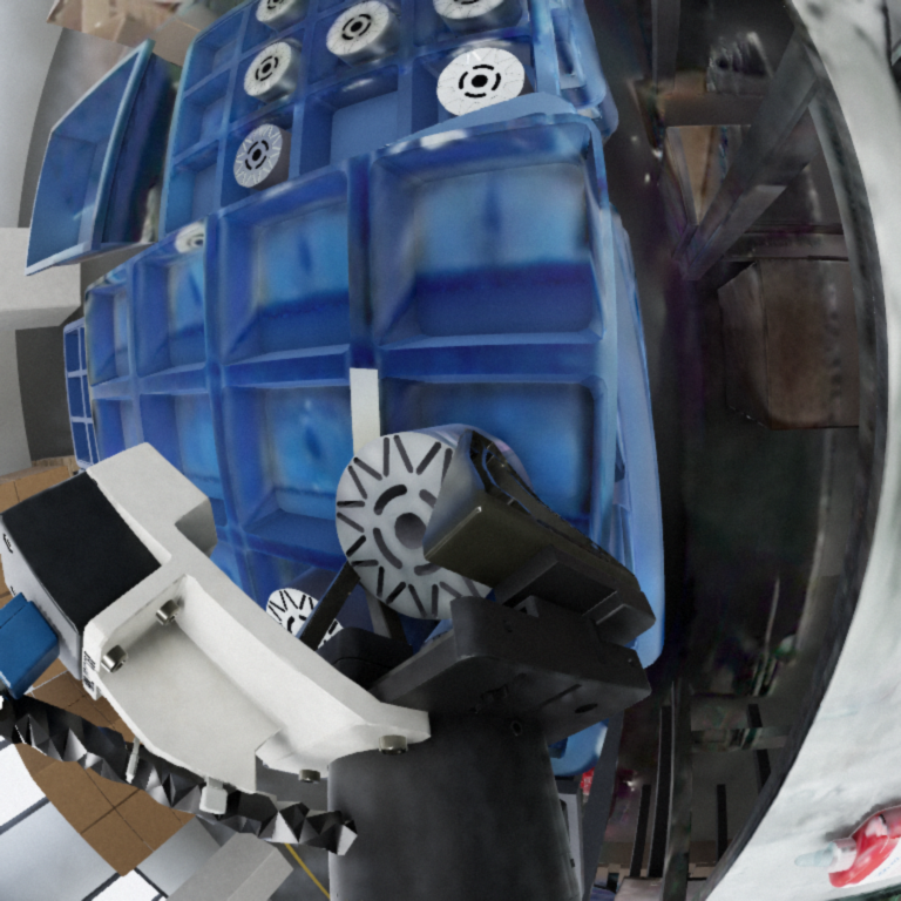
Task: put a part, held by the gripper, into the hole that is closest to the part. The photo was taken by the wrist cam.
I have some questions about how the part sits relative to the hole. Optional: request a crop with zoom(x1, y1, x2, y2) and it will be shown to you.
zoom(150, 240, 680, 770)
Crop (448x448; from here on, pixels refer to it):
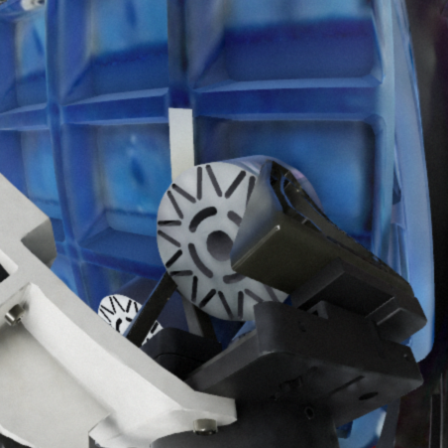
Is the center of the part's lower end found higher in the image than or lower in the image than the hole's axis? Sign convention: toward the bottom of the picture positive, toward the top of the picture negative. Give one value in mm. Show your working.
Leading end at [259, 224], hole at [282, 206]
Gap along the axis ≈ 7.9 mm
Pushed straight in, it lands at [264, 220]
Its miss has a component of 15.8 px toward the bottom of the picture
Scale that way ≈ 1.73 px/mm
Offset = 15.8 / 1.73 = 9.1 mm
Final answer: 9.1
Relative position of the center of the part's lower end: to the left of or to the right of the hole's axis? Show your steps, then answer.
Leading end at [259, 224], hole at [282, 206]
Gap along the axis ≈ 7.9 mm
Pushed straight in, it lands at [264, 220]
Its miss has a component of 18.2 px left
Scale that way ≈ 1.73 px/mm
Offset = 18.2 / 1.73 = 10.5 mm
Final answer: left
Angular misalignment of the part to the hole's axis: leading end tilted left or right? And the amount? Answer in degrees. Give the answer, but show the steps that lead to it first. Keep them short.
Leading end at [259, 224]
30 mm back along its center line: [231, 239]
If it were straight, that would be at [235, 245]
The difference has a component of 4.2 px left
At about 1.96 px/mm, that's 4.2 / 1.96 = 2.1 mm
Its tail end leans asin(2.1 / 30) = 4° that way, so its leading end points right
Final answer: 4° right
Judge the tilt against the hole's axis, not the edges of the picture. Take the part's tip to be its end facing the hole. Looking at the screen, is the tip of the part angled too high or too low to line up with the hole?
Too low
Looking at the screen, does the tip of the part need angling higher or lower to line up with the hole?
Higher
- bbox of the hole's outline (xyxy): [190, 113, 386, 299]
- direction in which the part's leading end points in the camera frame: [0.45, -0.13, 0.89]
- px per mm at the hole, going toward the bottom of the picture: 1.8
